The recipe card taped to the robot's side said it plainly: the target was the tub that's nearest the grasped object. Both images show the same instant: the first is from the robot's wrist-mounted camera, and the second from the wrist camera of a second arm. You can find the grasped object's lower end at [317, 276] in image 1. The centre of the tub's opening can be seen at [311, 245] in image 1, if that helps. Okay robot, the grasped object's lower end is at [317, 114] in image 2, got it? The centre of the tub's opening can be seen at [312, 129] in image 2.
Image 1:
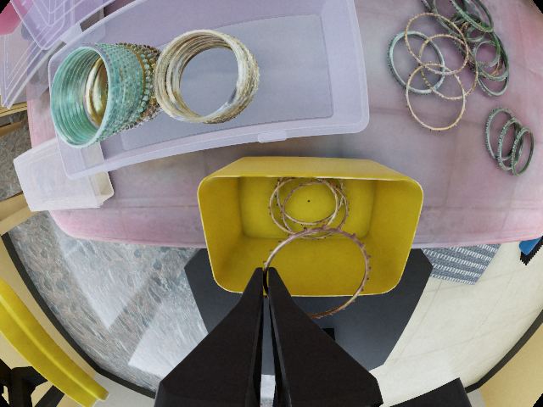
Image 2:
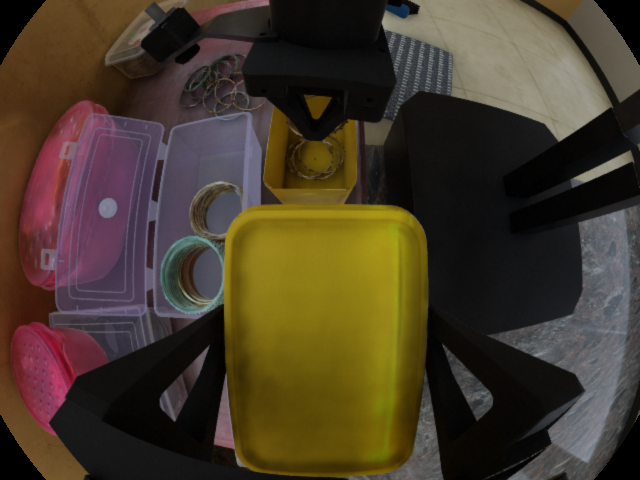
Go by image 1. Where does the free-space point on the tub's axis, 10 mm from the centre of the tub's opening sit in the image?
[312, 255]

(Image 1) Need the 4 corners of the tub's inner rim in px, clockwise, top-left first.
[197, 176], [425, 180], [393, 291], [217, 288]

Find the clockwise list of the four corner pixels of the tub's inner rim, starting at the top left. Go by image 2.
[277, 84], [352, 84], [355, 190], [263, 188]

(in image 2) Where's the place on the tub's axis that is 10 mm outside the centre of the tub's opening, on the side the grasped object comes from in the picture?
[311, 123]

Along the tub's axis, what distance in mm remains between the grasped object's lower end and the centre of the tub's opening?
20.6 mm

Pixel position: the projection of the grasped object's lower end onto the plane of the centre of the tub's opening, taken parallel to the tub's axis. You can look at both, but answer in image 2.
[318, 127]

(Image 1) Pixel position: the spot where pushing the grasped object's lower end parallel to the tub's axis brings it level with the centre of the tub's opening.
[315, 253]

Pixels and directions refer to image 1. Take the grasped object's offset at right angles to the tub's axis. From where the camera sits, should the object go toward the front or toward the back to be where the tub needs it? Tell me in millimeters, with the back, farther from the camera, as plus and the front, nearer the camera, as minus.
-5.9 mm

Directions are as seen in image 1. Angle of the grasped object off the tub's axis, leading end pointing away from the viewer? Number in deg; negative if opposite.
7

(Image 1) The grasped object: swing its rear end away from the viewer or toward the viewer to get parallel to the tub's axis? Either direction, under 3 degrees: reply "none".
away

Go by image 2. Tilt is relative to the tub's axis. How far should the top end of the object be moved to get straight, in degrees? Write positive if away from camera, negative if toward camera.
-8°
